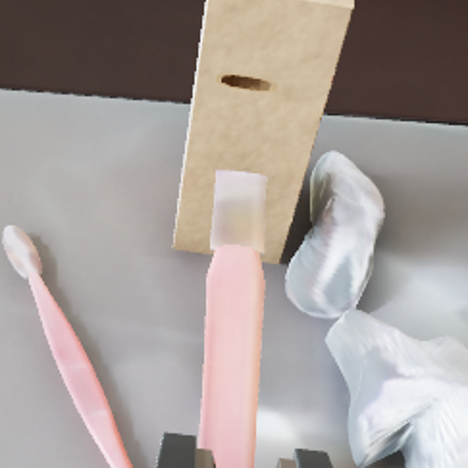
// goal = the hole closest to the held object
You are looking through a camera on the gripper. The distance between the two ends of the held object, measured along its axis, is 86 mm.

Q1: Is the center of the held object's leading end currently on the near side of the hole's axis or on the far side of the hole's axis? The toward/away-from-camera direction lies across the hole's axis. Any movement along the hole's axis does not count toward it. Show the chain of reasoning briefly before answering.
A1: Leading end at (241, 174), hole at (246, 83)
Gap along the axis ≈ 31.4 mm
Pushed straight in, it lands at (247, 68)
Its miss has a component of 14.9 px to the near side
Scale that way ≈ 4.86 px/mm
Offset = 14.9 / 4.86 = 3.1 mm
Answer: Near side
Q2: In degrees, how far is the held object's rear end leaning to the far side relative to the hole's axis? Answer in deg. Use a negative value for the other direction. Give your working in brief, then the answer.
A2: If it were straight, the held object would be seen about 38° from end-on
It's seen about 53° from end-on
Its rear end leans 53 - 38 = 15° to the far side, so its leading end points to the near side
Answer: 15
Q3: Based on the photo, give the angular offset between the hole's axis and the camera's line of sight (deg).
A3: 32°
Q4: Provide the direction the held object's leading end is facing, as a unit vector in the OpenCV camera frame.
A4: [0.06, -0.93, 0.37]
